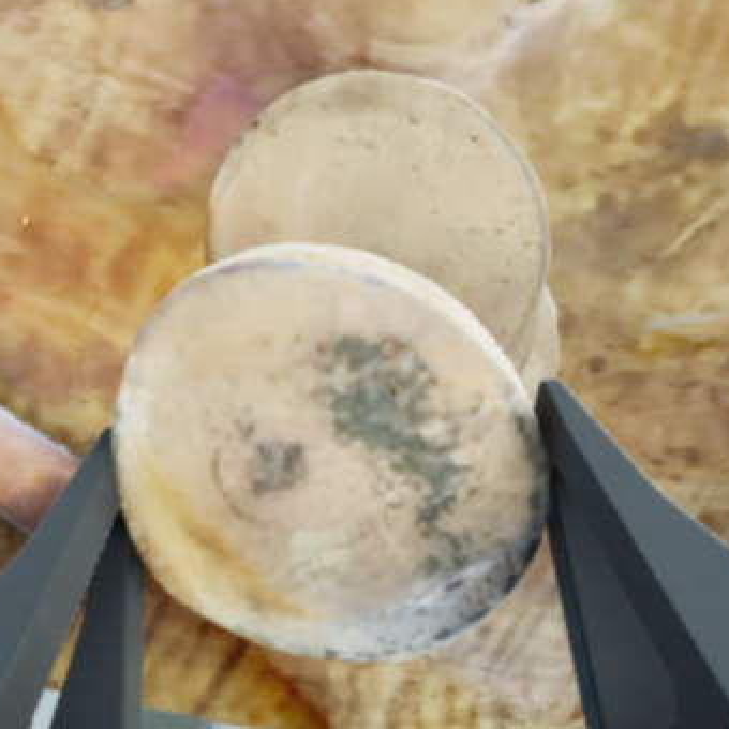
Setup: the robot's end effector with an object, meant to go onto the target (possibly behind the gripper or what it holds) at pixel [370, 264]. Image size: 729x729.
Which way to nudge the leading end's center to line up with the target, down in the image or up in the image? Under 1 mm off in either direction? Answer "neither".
Up
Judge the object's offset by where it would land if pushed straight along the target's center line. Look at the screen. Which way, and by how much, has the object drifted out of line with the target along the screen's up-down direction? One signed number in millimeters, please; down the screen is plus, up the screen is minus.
+31 mm
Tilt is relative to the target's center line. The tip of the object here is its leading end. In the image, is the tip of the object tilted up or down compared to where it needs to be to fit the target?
up
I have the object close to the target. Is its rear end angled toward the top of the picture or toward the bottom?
Bottom
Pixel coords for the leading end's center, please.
(340, 433)
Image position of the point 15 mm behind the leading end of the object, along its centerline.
(340, 460)
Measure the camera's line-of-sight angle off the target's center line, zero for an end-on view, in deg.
4°
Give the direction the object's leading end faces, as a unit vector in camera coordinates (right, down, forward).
[0.03, -0.35, 0.94]
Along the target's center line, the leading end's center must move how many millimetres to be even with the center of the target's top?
Hard to tell from nearly end-on: roughly 10 to 27 mm. A side view would help.
